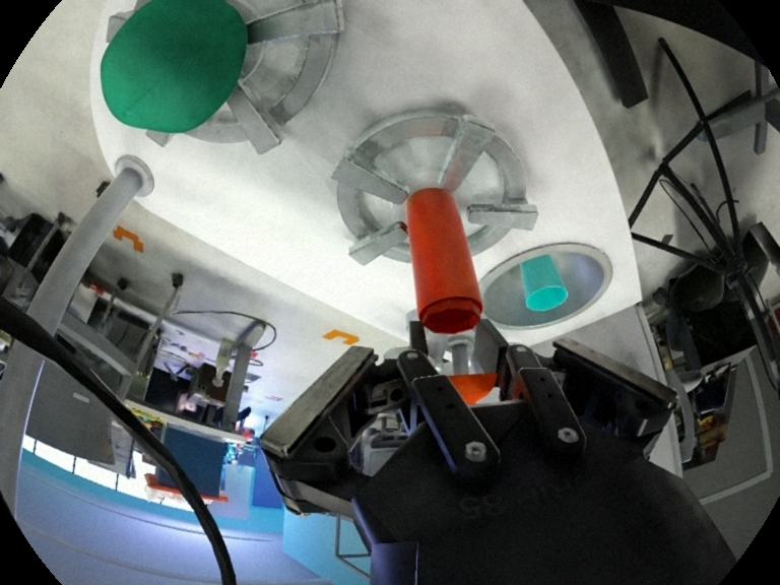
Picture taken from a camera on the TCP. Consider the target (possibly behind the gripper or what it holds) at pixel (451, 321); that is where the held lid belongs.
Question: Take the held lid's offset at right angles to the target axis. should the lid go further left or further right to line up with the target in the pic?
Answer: further left
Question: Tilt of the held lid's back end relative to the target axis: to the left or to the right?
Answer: Left
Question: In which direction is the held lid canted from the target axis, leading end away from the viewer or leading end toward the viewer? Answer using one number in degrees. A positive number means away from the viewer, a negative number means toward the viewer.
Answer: -15
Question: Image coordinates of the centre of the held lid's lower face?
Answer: [459, 375]
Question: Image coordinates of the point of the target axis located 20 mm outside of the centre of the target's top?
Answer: [454, 358]
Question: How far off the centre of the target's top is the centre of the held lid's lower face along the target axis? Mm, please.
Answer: 28.4 mm
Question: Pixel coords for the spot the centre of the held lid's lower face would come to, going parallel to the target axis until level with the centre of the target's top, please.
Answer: [455, 322]
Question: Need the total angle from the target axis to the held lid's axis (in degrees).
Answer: 16°
